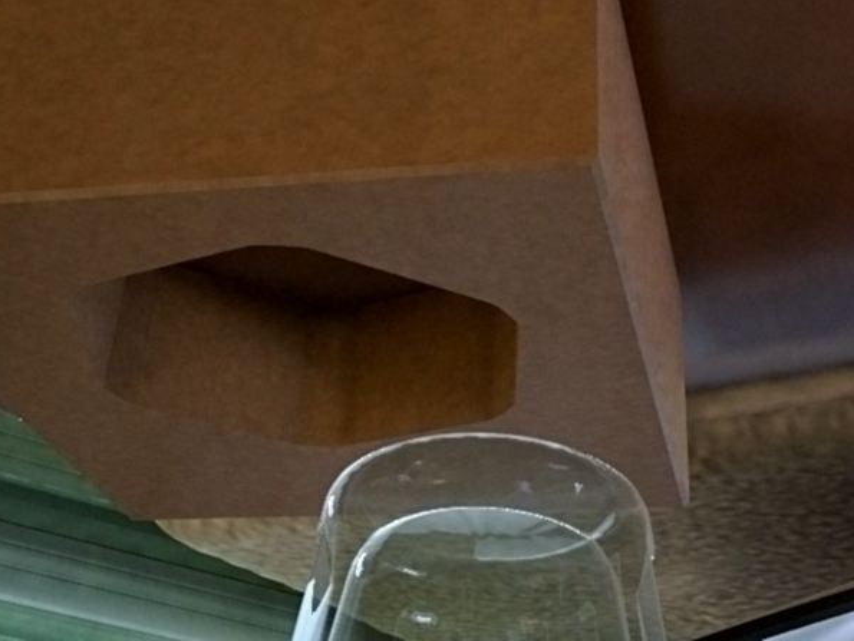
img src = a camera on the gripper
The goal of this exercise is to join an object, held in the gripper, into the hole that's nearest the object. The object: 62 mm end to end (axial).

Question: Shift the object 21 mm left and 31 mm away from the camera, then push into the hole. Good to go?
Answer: Not yet. That move goes the wrong way. Swing the object's rear end 6° away from the camera, pivoting on its leading end. Move the object 21 mm left and 31 mm toward the camera. Then push it straight in.
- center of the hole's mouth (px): (300, 358)
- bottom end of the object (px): (487, 503)
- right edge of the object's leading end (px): (644, 515)
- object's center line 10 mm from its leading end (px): (483, 592)
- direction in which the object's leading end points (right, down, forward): [0.04, -0.70, 0.71]
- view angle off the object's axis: 65°
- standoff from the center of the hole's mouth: 2 mm
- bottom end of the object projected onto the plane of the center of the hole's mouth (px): (487, 482)
